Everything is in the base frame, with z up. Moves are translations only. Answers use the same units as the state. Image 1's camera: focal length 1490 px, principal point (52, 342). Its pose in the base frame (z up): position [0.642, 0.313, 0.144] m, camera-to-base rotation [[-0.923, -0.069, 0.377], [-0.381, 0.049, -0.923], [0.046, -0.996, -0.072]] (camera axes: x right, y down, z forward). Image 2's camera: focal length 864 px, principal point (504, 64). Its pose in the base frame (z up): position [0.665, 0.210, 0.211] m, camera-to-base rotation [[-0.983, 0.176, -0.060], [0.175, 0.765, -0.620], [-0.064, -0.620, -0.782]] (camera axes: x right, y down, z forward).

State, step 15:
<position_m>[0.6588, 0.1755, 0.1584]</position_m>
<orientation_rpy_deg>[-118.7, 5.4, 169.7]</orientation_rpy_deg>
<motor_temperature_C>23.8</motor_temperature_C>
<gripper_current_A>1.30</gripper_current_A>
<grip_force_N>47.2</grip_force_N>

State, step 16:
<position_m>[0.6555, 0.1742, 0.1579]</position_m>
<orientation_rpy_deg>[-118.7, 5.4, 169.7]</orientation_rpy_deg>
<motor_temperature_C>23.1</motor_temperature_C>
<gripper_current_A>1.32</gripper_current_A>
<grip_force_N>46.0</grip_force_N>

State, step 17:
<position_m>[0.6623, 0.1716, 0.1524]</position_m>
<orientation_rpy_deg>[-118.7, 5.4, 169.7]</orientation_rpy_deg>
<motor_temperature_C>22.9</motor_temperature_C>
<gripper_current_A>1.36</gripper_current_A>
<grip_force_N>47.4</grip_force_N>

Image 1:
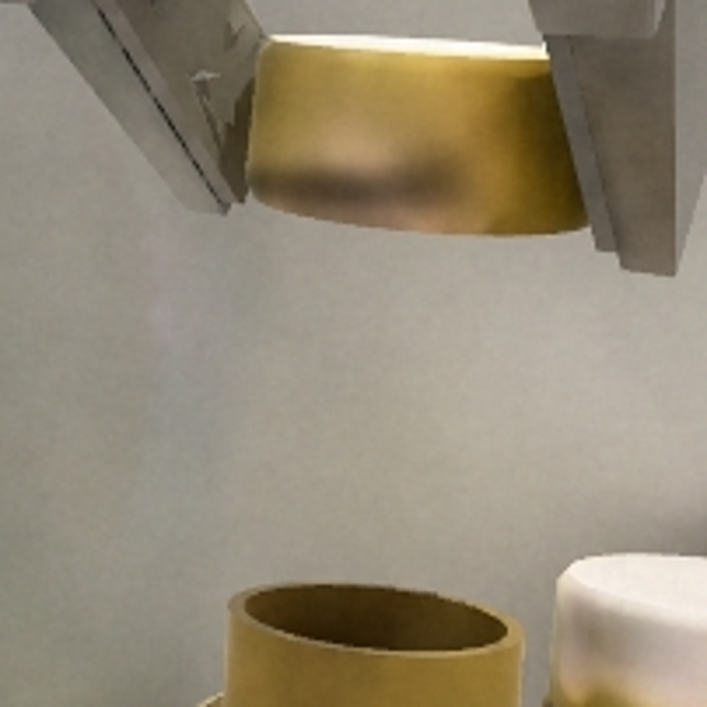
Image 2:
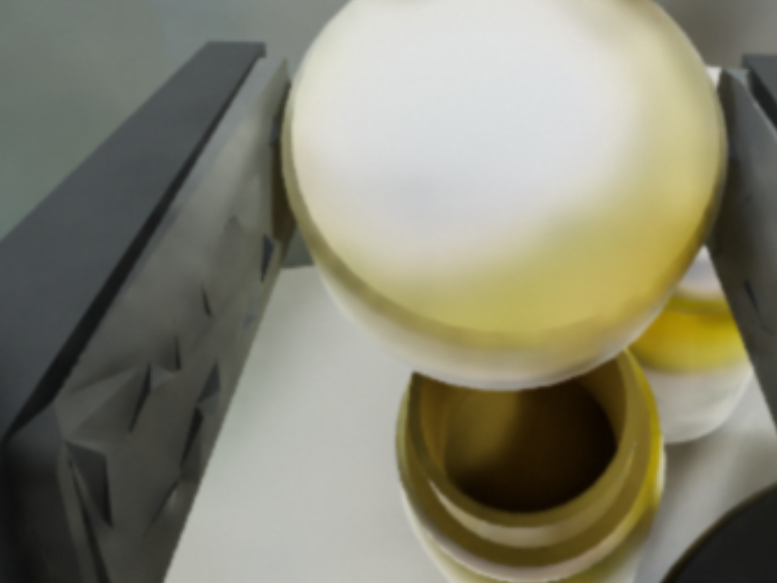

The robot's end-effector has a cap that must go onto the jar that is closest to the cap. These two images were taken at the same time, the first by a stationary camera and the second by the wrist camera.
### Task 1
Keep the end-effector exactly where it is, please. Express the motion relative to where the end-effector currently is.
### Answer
[0.0000, 0.0000, 0.0000]
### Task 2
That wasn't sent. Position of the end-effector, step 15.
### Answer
[0.6588, 0.1755, 0.1584]
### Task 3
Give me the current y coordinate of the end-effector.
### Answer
0.1716
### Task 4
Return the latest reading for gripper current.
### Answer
1.36 A
